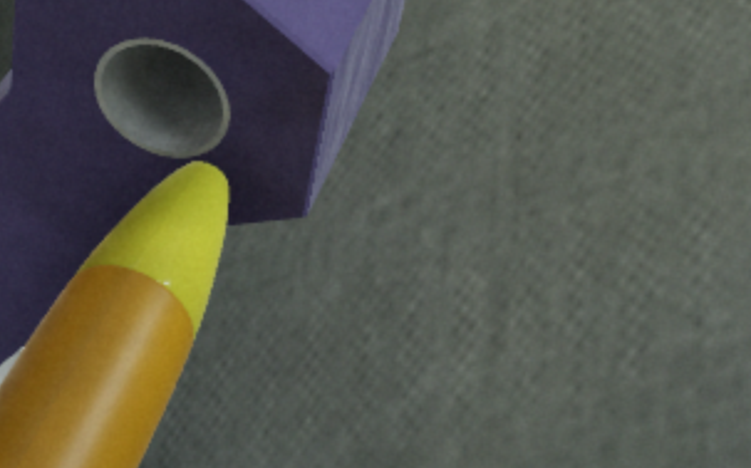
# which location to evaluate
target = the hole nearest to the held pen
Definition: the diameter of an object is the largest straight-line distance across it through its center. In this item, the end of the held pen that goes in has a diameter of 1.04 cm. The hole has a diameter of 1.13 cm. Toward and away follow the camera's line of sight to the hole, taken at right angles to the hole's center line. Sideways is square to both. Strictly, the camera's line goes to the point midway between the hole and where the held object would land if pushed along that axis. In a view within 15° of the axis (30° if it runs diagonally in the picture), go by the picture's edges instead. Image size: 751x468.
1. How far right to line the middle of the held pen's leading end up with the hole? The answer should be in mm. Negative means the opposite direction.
-7
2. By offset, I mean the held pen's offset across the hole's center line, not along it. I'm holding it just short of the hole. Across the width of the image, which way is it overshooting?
To the right.
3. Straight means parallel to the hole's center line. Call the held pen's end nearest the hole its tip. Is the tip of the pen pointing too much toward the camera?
Yes
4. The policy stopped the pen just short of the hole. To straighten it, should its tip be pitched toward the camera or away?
Its tip should be pitched away from the camera.
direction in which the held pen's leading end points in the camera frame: [0.37, -0.66, 0.65]
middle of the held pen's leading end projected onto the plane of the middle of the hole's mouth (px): [230, 136]
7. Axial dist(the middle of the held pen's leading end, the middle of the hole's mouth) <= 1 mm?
no
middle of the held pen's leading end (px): [206, 178]
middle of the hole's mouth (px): [161, 99]
